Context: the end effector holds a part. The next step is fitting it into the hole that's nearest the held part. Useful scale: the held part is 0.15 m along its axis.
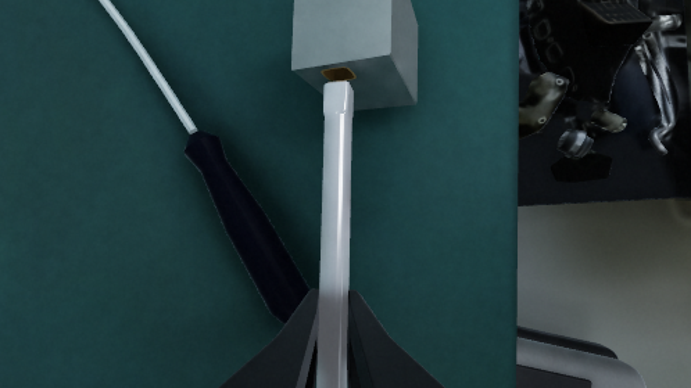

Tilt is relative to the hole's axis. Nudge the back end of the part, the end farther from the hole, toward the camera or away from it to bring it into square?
Away from it

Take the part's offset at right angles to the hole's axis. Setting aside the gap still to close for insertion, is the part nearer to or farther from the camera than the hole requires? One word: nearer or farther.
nearer

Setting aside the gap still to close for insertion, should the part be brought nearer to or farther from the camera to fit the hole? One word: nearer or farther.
farther

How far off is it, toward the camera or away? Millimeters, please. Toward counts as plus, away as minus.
+8.2 mm

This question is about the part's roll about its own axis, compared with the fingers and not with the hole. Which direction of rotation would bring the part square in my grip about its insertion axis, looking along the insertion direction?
Clockwise

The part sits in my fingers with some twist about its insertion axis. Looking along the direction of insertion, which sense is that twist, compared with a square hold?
Counterclockwise

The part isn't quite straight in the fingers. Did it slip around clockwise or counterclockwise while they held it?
It slipped around counterclockwise, 17 degrees.
